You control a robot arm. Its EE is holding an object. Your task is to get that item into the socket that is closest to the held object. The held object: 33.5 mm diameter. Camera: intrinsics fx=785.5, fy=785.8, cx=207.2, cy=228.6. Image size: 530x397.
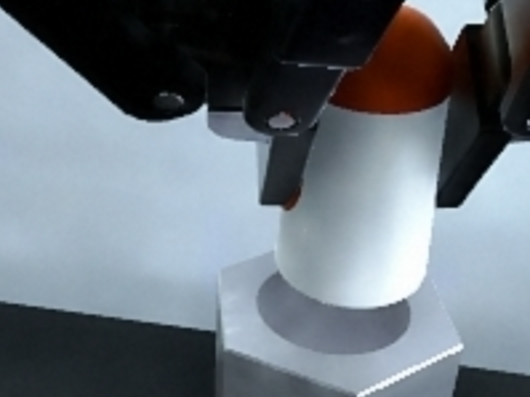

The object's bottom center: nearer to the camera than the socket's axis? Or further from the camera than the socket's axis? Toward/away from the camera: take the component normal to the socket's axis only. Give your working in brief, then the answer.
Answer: Bottom at (348,261), socket at (332,304)
Gap along the axis ≈ 8.3 mm
Pushed straight in, it lands at (344,290)
Its miss has a component of 15.1 px further from the camera
Scale that way ≈ 2.57 px/mm
Offset = 15.1 / 2.57 = 5.9 mm
=> further
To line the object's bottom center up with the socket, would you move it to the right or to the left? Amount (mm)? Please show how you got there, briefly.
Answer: Bottom at (348,261), socket at (332,304)
Gap along the axis ≈ 8.3 mm
Pushed straight in, it lands at (344,290)
Its miss has a component of 10.1 px to the right
Scale that way ≈ 4.44 px/mm
Offset = 10.1 / 4.44 = 2.3 mm
=> left, 2.3 mm
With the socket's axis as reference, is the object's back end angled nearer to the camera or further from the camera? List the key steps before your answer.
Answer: If it were straight, the object would be seen about 57° from end-on
It's seen about 53° from end-on
Its back end leans 57 - 53 = 4° nearer to the camera, so its bottom points further from the camera
=> nearer
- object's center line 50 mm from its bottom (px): (378,52)
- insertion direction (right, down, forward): [-0.01, 0.85, 0.53]
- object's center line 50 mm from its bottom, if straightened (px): (376,45)
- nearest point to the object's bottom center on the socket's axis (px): (336,274)
